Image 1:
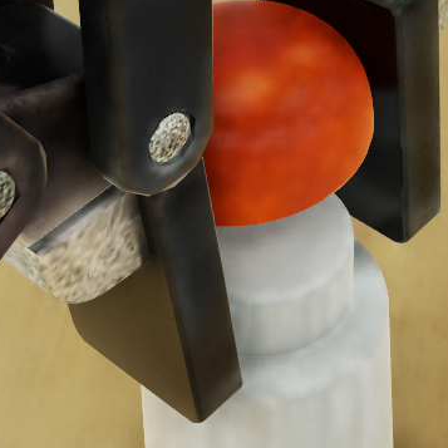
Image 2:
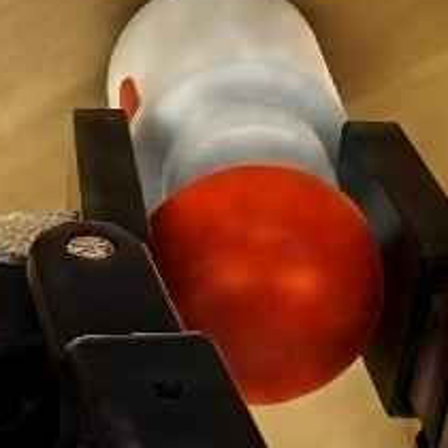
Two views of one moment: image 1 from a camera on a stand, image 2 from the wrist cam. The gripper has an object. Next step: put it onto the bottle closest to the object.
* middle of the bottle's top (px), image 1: (259, 228)
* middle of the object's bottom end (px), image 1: (240, 133)
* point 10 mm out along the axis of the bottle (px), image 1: (255, 166)
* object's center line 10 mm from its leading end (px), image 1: (231, 63)
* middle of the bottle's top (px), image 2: (253, 207)
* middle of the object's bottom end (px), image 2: (250, 274)
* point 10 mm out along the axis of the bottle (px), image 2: (263, 242)
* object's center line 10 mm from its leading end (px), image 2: (264, 319)
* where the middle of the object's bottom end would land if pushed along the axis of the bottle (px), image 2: (238, 232)
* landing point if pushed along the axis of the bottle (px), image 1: (245, 207)
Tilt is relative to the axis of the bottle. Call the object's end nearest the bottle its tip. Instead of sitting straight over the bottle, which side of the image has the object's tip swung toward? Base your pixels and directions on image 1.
Right
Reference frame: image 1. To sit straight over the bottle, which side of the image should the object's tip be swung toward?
Left
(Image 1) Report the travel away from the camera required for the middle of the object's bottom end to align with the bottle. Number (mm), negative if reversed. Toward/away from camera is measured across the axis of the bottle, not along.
-4
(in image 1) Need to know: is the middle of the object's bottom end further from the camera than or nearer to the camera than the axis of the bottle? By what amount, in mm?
4 mm further
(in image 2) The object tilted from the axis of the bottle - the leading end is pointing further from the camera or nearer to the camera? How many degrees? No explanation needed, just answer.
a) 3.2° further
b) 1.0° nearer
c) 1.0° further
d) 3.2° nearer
d
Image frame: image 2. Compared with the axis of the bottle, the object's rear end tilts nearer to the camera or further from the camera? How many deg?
3.2° further
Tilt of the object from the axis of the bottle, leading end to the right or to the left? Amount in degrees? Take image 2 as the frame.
1.3° left
